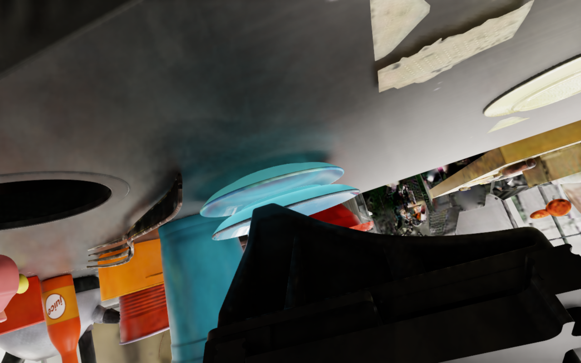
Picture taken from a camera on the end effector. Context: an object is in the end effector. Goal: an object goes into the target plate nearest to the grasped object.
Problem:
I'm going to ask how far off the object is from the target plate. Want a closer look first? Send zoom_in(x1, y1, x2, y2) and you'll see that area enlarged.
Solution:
zoom_in(160, 70, 430, 340)
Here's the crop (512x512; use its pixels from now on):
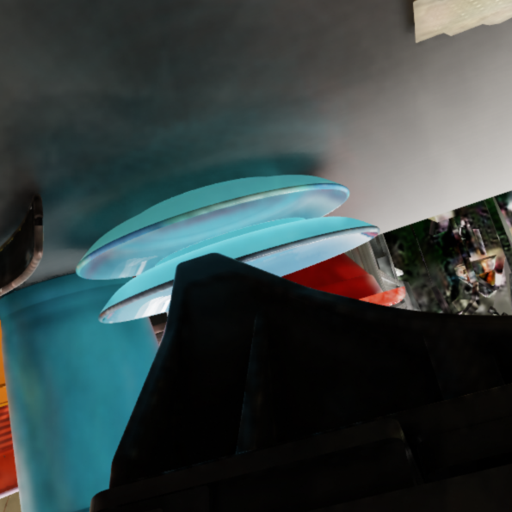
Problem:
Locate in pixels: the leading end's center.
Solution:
(230, 244)
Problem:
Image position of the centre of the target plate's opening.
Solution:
(216, 237)
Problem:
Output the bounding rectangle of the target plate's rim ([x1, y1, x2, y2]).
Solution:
[83, 189, 342, 277]
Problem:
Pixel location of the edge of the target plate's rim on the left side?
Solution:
(86, 276)
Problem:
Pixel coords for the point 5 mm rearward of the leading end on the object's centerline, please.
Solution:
(235, 257)
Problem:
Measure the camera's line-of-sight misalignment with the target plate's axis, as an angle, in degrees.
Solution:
81°
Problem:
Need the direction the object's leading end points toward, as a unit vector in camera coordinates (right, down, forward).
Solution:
[-0.30, -0.94, 0.18]
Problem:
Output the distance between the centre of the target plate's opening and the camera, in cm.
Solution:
23.6 cm
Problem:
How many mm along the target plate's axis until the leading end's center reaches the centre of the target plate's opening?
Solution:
4.5 mm
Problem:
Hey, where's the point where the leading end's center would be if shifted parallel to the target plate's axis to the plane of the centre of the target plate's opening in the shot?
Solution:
(227, 231)
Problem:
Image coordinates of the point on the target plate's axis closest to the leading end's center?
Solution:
(219, 249)
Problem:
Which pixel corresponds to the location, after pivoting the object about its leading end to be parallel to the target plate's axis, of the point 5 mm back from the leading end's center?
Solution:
(235, 257)
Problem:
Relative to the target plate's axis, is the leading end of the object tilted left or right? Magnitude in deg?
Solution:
Left, 1°
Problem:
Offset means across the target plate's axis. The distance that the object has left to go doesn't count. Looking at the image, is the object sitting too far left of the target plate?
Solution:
No
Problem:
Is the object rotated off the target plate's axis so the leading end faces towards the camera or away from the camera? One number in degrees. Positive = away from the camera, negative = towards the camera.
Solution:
0
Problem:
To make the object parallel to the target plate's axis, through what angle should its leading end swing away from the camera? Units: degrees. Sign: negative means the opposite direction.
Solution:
0
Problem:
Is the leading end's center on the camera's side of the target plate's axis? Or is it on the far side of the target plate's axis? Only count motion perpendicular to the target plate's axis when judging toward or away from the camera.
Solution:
Camera's side
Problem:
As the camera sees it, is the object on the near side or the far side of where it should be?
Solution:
the near side
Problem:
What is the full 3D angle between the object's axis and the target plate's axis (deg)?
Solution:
1°
